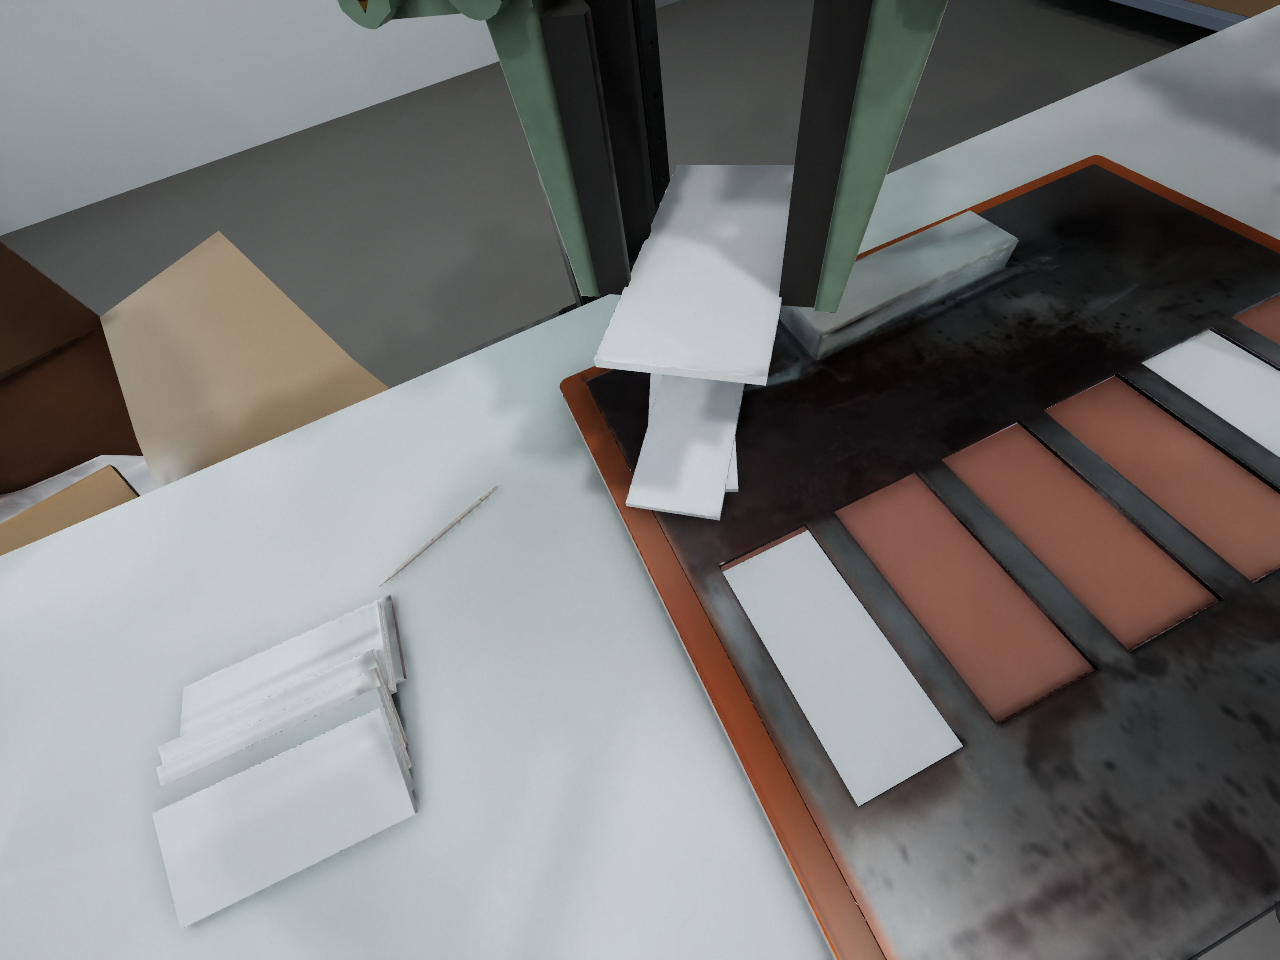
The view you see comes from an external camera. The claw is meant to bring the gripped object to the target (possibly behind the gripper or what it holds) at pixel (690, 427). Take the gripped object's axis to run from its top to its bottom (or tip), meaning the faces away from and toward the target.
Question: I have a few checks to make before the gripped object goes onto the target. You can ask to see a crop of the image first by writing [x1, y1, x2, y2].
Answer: [360, 30, 1010, 680]
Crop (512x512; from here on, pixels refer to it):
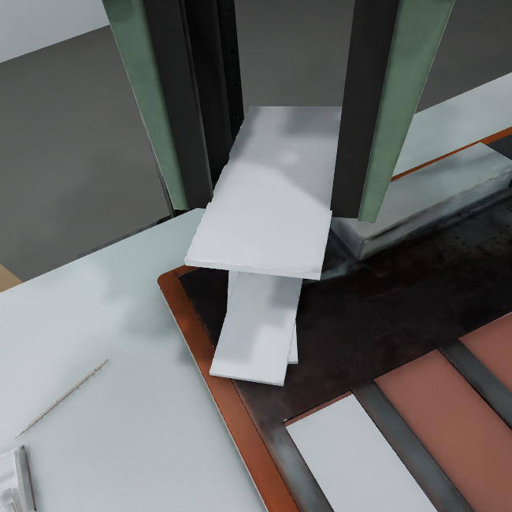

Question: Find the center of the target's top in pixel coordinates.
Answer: (260, 313)

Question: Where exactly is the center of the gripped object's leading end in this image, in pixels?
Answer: (278, 180)

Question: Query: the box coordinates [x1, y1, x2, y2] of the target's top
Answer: [208, 256, 306, 384]

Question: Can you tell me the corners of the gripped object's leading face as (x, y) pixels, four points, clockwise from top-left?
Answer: (249, 112), (351, 113), (319, 280), (185, 265)

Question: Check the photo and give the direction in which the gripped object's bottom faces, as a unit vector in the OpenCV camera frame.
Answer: [0.13, 0.52, 0.84]

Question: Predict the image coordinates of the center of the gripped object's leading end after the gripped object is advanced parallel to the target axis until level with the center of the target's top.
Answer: (280, 337)

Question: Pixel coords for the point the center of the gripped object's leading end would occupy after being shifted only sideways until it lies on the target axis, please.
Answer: (247, 154)

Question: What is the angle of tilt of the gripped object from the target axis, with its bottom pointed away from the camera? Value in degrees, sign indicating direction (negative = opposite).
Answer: -1

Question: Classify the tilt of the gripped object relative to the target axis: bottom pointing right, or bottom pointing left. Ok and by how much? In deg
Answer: 0°

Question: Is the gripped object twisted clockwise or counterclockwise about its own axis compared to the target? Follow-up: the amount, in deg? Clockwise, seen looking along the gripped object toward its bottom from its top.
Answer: clockwise, 1°

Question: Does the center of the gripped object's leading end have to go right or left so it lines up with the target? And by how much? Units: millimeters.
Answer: left, 9 mm

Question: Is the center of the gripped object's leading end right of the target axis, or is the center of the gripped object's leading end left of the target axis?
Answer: right

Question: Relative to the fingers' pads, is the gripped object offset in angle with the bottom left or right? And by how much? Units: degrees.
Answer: Unclear from this view: somewhere between 12° left and 20° right. I'd look again from closer, or from another side.

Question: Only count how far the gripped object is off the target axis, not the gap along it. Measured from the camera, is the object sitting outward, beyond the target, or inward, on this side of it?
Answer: Inward
